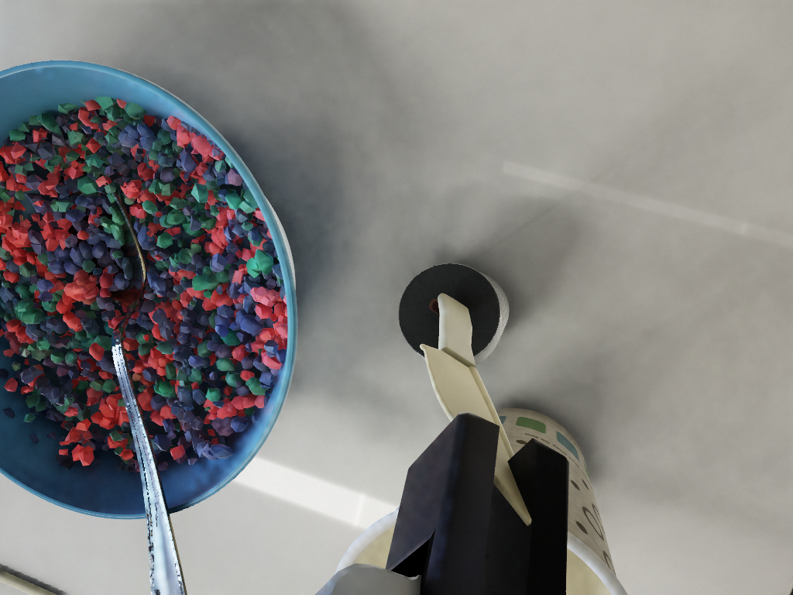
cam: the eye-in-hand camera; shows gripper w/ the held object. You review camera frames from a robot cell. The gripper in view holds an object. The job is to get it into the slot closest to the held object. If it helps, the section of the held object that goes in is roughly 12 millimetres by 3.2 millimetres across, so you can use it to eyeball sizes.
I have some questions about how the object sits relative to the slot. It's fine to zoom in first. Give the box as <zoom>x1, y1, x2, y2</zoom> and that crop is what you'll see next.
<zoom>390, 230, 520, 360</zoom>
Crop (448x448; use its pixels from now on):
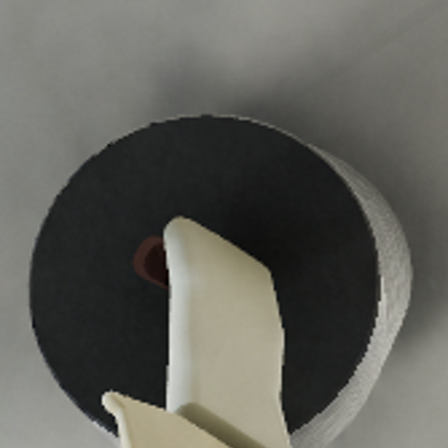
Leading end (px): [216, 250]
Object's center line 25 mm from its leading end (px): [230, 303]
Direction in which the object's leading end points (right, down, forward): [0.03, -0.18, 0.98]
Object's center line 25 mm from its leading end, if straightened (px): [188, 189]
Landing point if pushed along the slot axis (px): [217, 254]
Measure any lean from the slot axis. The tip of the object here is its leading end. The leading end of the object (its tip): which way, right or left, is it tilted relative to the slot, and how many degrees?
Left, 8°
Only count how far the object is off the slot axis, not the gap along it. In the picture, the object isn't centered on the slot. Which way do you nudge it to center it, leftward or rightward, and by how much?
Leftward, 1.7 mm
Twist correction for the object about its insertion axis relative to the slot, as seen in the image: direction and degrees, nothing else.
counterclockwise 6°
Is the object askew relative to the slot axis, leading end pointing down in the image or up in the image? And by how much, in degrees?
24° up
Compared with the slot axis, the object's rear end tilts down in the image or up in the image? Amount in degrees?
24° down
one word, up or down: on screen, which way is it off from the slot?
up
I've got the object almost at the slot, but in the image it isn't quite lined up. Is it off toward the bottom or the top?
top
